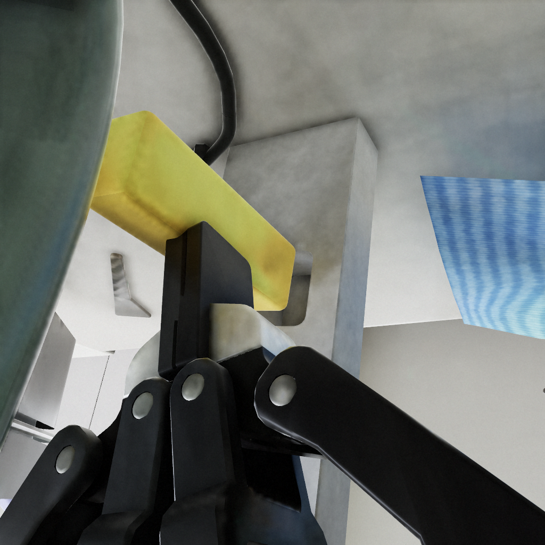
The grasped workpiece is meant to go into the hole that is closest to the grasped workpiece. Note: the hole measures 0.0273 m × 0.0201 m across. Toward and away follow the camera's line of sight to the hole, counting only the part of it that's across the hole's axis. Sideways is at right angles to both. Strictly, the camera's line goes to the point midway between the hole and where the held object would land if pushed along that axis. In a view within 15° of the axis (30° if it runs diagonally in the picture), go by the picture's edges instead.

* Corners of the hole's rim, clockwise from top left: [263, 254], [314, 249], [304, 325], [251, 327]

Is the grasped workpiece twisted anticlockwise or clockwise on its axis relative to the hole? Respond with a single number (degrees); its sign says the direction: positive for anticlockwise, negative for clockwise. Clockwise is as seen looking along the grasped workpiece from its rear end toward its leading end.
-1

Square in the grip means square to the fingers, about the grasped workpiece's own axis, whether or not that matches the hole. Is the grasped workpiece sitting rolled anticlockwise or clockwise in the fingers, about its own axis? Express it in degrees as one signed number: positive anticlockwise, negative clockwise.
-19
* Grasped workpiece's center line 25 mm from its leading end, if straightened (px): [232, 246]
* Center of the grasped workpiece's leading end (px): [273, 280]
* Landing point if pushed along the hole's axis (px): [282, 287]
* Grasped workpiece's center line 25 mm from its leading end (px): [232, 248]

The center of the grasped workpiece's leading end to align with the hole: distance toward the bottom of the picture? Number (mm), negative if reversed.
0.0

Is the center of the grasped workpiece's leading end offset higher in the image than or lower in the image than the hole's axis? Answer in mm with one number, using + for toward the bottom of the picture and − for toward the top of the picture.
0.0
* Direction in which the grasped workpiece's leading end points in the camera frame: [0.49, 0.39, 0.78]

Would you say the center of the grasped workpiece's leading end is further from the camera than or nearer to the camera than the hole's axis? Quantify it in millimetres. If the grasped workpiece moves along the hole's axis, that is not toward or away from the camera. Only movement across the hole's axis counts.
0.2 mm further

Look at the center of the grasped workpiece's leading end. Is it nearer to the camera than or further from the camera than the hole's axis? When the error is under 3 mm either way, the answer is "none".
none

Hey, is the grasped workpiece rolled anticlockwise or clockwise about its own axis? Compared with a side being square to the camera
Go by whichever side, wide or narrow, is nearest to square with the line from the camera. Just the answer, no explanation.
Anticlockwise
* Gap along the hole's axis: 6.3 mm
